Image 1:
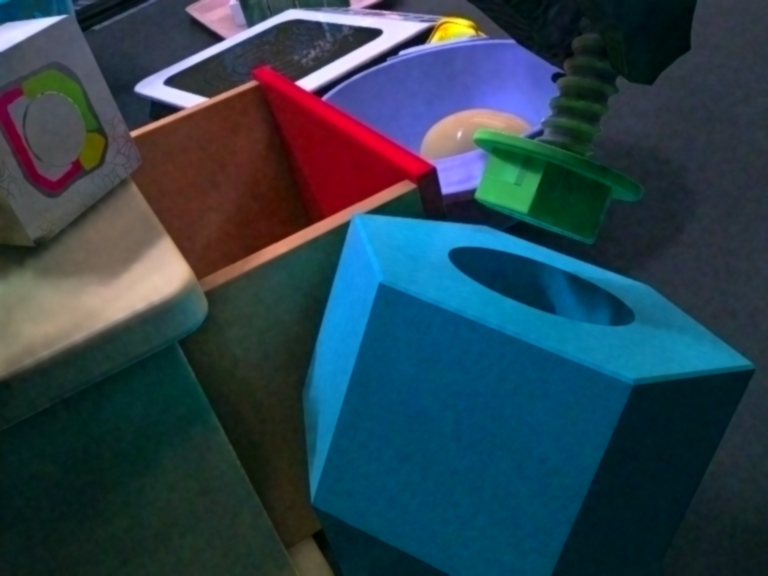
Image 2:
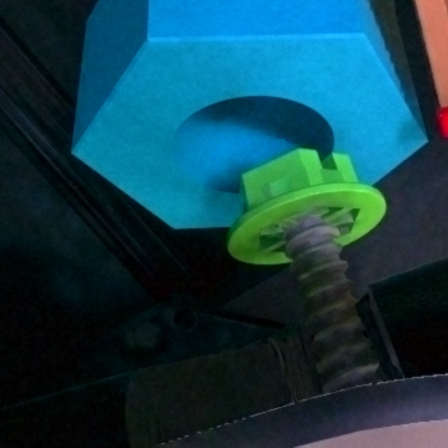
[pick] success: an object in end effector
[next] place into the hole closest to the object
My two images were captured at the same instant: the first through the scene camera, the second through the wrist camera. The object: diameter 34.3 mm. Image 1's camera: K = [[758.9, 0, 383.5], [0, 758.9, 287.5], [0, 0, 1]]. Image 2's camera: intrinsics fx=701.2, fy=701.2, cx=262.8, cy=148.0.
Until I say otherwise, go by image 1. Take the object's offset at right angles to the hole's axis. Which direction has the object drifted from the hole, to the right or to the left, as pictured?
It has drifted to the left.
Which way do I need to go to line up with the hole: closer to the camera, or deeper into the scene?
Closer to the camera.
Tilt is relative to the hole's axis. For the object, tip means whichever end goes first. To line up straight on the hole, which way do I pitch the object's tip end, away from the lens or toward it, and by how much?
Away from the lens, 11.8°
